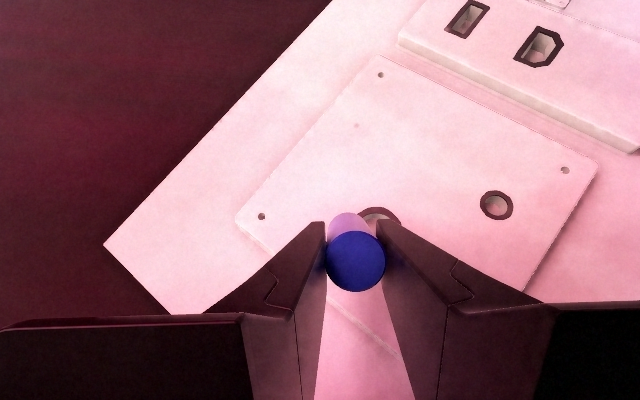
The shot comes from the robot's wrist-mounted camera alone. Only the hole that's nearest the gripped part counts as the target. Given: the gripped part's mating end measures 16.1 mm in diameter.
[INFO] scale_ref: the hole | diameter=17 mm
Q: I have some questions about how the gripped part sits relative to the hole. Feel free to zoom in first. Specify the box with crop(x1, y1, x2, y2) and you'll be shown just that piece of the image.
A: crop(230, 120, 460, 350)
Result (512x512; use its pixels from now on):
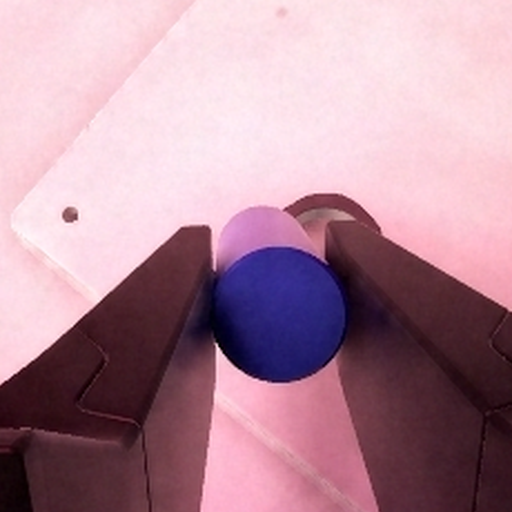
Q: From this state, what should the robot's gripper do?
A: Swing the gripped part's tail end 3 degrees to the left and 24 degrees further from the camera, pivoting on its leading end. Move the gripped part 11 mm to the right and 1 mm further from the camera. Then push it straight in.
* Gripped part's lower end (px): [262, 250]
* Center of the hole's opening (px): [324, 250]
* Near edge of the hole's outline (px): [330, 295]
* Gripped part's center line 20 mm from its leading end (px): [267, 269]
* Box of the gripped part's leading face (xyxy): [217, 205, 307, 294]
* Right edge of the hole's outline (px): [371, 245]
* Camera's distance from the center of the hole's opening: 14.8 cm
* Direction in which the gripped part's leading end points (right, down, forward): [0.04, -0.06, 1.00]
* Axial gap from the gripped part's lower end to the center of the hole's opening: 7 mm
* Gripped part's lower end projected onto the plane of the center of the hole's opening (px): [265, 260]
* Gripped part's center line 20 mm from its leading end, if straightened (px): [253, 215]
